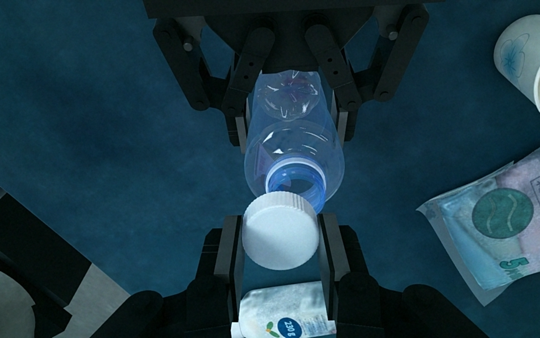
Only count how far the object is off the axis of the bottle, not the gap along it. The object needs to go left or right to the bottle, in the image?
Right
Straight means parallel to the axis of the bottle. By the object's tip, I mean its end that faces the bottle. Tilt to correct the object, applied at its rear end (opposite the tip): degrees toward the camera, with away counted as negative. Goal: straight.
-3.8°
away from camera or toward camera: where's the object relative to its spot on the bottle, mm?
toward camera, 8.4 mm
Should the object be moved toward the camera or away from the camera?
away from the camera
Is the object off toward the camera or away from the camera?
toward the camera
